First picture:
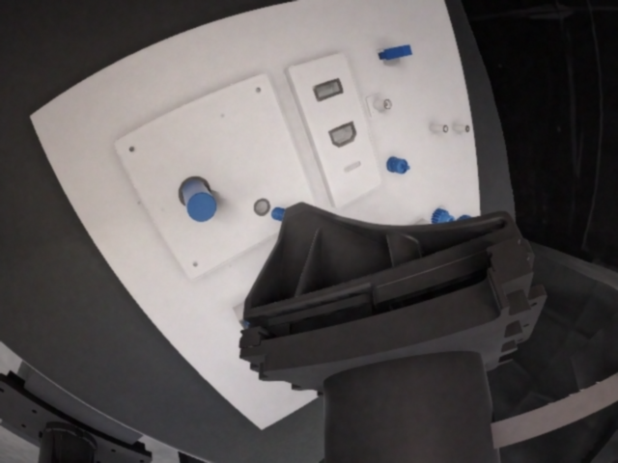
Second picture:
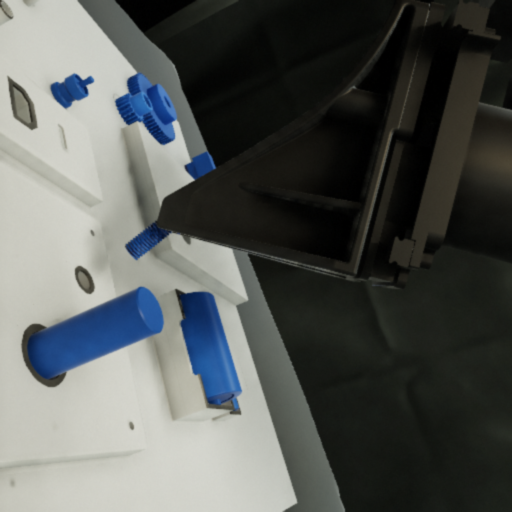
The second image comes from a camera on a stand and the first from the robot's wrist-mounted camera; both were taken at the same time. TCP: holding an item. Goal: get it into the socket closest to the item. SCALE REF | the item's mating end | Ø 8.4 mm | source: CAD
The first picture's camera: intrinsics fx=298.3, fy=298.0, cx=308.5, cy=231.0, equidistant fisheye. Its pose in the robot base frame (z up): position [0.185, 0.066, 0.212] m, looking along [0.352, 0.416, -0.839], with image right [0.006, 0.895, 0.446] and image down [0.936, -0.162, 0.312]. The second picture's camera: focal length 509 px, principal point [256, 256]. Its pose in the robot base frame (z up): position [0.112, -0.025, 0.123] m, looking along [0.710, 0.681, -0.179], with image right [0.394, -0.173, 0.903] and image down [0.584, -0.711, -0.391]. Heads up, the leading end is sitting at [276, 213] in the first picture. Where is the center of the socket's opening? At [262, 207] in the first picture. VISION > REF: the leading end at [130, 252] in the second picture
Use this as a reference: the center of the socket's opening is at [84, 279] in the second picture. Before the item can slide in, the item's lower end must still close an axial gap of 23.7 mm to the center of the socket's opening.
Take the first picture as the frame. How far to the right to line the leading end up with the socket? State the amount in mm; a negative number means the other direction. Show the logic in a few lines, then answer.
Leading end at [276, 213], socket at [262, 207]
Gap along the axis ≈ 23.7 mm
Pushed straight in, it lands at [264, 204]
Its miss has a component of 2.6 px to the right
Scale that way ≈ 1.35 px/mm
Offset = 2.6 / 1.35 = 1.9 mm
Final answer: -1.9
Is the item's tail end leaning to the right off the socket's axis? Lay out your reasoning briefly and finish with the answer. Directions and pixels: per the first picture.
Leading end at [276, 213]
10 mm back along its center line: [286, 215]
If it were straight, that would be at [281, 217]
The difference has a component of 4.5 px to the right
At about 1.53 px/mm, that's 4.5 / 1.53 = 2.9 mm
Its tail end leans asin(2.9 / 10) = 17° that way, so its leading end points to the left
Final answer: Yes
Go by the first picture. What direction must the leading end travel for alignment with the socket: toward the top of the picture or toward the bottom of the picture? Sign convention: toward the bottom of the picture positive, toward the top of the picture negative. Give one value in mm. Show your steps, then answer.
Leading end at [276, 213], socket at [262, 207]
Gap along the axis ≈ 23.7 mm
Pushed straight in, it lands at [264, 204]
Its miss has a component of 2.2 px toward the top of the picture
Scale that way ≈ 1.36 px/mm
Offset = 2.2 / 1.36 = 1.6 mm
Final answer: 1.6
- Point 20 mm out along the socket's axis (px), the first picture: [271, 214]
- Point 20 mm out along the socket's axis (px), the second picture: [125, 261]
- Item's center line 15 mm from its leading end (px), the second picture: [159, 230]
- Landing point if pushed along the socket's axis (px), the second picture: [82, 274]
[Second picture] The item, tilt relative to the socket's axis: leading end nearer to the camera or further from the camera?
Nearer
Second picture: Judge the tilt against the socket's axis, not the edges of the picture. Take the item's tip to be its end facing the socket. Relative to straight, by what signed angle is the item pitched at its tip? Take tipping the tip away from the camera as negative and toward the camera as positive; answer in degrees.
+11°
